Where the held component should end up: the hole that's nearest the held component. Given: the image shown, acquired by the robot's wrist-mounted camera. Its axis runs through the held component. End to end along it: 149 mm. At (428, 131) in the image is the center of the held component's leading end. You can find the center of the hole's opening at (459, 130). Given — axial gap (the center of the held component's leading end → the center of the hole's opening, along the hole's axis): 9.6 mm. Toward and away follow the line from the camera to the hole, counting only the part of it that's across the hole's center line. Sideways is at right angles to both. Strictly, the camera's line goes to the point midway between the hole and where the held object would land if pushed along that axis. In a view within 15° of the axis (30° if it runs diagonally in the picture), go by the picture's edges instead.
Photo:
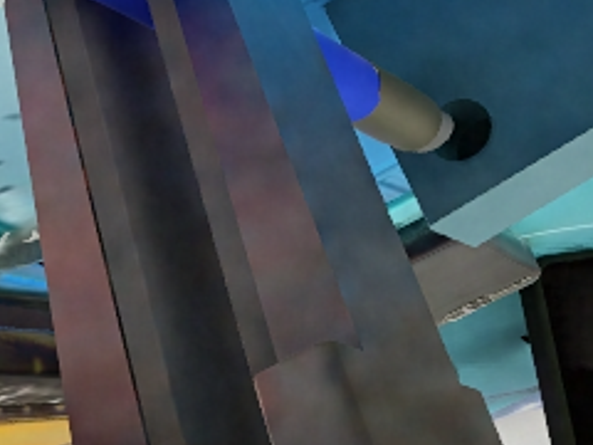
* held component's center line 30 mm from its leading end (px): (342, 84)
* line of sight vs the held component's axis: 25°
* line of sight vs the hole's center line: 25°
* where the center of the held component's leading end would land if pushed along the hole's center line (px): (451, 145)
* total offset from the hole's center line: 2.6 mm
